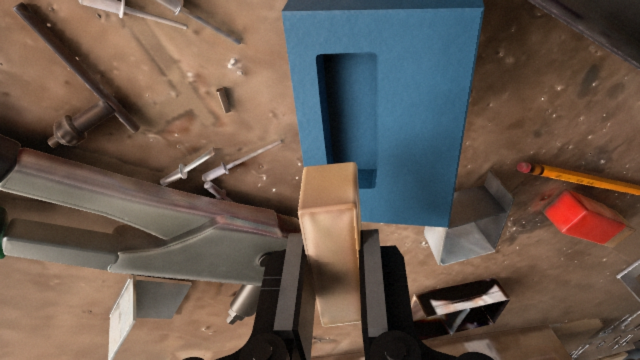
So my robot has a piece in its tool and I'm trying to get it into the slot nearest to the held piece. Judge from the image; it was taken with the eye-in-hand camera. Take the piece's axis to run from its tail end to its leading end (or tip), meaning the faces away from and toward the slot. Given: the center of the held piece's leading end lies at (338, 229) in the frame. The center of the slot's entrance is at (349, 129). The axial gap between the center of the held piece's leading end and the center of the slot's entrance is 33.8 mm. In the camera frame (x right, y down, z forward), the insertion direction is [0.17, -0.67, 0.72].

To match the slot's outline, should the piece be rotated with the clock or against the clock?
with

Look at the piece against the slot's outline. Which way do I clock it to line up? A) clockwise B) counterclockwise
A

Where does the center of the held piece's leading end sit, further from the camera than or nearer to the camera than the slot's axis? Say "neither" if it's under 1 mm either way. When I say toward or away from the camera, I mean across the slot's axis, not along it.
further

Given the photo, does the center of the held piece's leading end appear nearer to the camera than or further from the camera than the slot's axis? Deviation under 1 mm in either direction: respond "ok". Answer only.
further

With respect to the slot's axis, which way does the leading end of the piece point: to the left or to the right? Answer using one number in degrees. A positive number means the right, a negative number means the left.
-6

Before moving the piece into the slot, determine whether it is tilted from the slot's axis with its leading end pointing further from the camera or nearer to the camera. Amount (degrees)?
5° further

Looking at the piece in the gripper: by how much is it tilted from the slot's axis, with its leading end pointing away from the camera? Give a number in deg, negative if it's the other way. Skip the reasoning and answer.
+5
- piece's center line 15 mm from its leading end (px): (337, 262)
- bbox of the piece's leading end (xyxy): [302, 160, 366, 283]
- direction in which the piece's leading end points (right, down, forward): [0.05, -0.62, 0.78]
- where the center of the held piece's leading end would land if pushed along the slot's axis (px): (350, 167)
